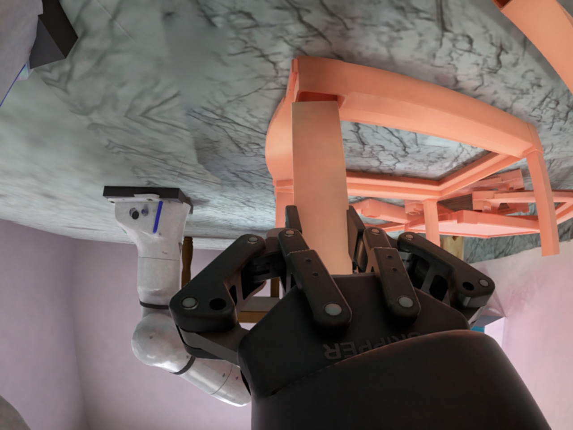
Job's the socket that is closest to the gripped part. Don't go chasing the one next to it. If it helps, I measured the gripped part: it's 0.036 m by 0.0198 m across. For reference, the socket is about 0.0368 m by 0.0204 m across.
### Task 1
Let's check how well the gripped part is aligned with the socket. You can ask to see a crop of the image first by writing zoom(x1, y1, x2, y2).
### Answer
zoom(230, 40, 440, 250)
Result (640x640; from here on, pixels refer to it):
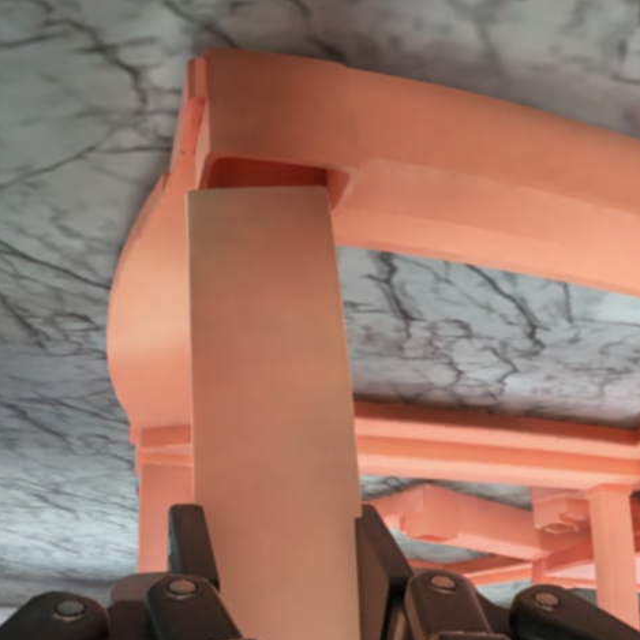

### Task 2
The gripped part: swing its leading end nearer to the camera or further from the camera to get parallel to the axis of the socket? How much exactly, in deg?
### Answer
1° nearer

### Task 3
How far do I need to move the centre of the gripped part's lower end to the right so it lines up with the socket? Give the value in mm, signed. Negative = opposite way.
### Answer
5.6

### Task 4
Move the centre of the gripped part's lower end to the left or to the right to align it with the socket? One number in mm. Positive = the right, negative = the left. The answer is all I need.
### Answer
5.6

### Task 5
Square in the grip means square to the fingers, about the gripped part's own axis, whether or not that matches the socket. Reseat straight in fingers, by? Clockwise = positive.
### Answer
+8°

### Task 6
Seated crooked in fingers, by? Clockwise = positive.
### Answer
-8°

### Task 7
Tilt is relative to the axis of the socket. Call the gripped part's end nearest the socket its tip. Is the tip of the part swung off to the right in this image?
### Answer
No.

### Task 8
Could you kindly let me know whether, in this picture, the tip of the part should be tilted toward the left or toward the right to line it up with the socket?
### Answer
The tip should be tilted toward the right.

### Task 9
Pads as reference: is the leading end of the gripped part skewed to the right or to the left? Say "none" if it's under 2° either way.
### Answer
none

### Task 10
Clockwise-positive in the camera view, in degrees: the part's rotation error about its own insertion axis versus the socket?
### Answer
-11°

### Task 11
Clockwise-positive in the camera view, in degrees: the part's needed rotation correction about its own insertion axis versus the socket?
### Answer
11°

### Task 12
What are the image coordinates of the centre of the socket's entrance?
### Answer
(276, 185)

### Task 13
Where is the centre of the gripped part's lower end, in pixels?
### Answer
(256, 210)

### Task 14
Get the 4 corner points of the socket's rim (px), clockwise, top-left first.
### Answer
(213, 154), (354, 171), (333, 214), (202, 200)

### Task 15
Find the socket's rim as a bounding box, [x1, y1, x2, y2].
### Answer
[202, 154, 354, 214]

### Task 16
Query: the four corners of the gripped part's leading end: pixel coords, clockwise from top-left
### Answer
(185, 190), (328, 186), (322, 230), (190, 234)

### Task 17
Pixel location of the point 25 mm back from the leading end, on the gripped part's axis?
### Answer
(262, 290)

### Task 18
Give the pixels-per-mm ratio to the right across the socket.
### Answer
3.8

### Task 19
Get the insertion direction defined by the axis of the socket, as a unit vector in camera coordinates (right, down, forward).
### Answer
[0.02, -0.98, 0.21]

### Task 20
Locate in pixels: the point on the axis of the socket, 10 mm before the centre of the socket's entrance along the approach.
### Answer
(278, 215)

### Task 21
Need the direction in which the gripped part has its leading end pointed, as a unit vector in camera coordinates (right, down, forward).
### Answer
[-0.01, -0.97, 0.23]

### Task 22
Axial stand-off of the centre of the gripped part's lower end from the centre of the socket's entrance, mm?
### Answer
6.9 mm

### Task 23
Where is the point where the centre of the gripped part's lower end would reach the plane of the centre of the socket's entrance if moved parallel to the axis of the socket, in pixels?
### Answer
(255, 189)

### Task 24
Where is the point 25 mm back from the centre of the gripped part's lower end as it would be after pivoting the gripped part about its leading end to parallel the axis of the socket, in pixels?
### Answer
(259, 291)
